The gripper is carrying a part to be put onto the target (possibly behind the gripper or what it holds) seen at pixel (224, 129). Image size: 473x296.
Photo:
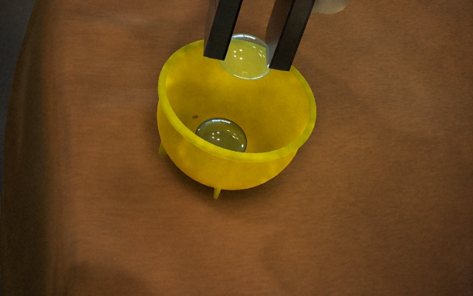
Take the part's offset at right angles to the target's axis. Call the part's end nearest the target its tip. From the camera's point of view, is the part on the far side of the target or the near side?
The far side

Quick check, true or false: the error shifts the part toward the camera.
False

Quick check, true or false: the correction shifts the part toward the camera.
True

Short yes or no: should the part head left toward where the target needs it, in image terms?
No
